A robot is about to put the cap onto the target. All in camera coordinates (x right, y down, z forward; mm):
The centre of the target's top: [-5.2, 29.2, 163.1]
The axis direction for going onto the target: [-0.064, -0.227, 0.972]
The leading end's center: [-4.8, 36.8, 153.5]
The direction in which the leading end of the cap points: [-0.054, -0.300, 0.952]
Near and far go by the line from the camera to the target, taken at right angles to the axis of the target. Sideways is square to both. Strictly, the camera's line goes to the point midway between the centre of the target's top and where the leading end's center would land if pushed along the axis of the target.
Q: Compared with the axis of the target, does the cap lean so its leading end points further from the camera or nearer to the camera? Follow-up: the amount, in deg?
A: nearer, 4 deg
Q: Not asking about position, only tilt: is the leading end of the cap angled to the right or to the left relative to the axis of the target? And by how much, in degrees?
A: right, 1 deg
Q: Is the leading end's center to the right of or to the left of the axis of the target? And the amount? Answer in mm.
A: left, 0.8 mm
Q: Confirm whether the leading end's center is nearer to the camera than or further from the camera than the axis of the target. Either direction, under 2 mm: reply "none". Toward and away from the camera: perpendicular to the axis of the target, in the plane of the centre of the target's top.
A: further
